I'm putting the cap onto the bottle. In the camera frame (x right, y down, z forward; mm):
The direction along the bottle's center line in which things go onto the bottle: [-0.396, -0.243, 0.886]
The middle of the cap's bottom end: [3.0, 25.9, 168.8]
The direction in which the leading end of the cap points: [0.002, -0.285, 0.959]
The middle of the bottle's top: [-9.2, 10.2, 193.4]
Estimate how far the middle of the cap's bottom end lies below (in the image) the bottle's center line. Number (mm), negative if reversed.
8.6
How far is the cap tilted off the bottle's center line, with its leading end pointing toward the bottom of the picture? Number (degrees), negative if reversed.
-1
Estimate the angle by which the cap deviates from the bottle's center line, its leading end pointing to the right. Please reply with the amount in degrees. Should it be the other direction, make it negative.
23
